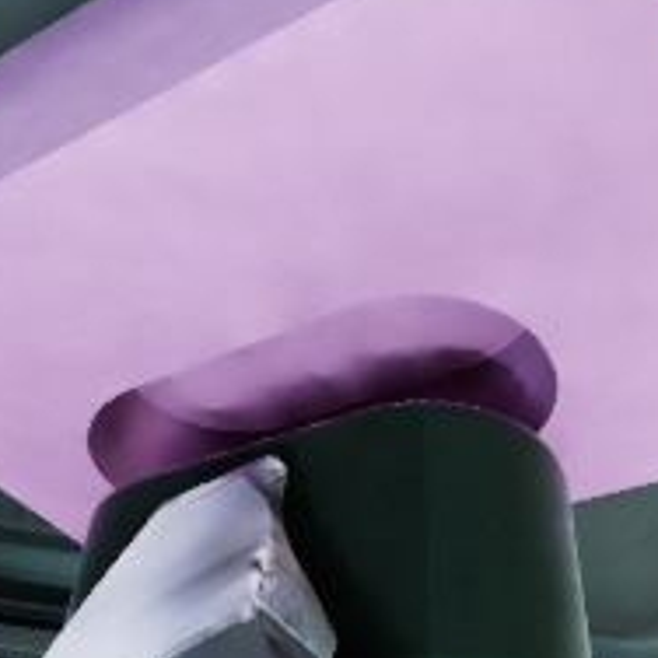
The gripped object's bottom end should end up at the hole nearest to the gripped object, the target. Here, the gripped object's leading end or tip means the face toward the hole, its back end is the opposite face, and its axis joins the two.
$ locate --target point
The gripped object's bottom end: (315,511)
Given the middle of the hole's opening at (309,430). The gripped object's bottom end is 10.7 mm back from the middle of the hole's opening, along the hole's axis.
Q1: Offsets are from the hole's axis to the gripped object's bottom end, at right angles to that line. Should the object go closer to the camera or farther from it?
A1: Closer
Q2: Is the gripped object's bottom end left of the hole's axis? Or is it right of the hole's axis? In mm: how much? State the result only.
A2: right, 1.4 mm
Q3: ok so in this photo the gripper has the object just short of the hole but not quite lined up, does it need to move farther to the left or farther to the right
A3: farther to the left
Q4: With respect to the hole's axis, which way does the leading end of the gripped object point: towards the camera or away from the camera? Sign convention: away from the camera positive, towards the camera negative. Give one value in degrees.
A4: 0
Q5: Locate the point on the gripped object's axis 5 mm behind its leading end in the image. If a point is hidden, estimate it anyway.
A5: (312,543)
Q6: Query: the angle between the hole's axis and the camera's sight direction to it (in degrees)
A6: 53 degrees
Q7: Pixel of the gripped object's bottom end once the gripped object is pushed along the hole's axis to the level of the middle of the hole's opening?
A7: (318,449)
